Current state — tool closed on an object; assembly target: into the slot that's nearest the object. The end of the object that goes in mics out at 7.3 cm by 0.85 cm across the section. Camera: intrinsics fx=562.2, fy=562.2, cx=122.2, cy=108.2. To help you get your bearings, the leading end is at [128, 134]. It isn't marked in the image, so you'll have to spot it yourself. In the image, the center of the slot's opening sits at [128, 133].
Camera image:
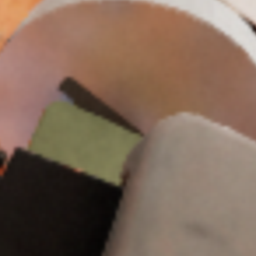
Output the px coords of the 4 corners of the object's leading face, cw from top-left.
[59, 96], [201, 162], [192, 170], [53, 107]
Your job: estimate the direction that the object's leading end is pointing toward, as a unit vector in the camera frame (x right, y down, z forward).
[0.24, -0.73, 0.65]
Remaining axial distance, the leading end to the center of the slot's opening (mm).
5.7 mm
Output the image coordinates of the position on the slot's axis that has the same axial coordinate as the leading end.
[126, 141]
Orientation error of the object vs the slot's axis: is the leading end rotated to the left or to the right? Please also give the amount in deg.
1° right
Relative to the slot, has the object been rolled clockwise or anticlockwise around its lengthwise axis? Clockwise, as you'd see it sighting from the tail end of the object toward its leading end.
Anticlockwise
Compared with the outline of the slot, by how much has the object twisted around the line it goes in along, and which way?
Anticlockwise, 15°.
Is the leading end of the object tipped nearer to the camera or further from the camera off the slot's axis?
Nearer
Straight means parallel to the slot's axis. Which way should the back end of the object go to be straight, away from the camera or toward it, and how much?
Toward the camera, 11 degrees.
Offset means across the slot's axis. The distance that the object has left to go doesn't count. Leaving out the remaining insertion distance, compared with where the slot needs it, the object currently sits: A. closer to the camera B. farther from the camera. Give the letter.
A
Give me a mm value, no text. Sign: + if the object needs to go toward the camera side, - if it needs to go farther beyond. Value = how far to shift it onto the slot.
-3.9
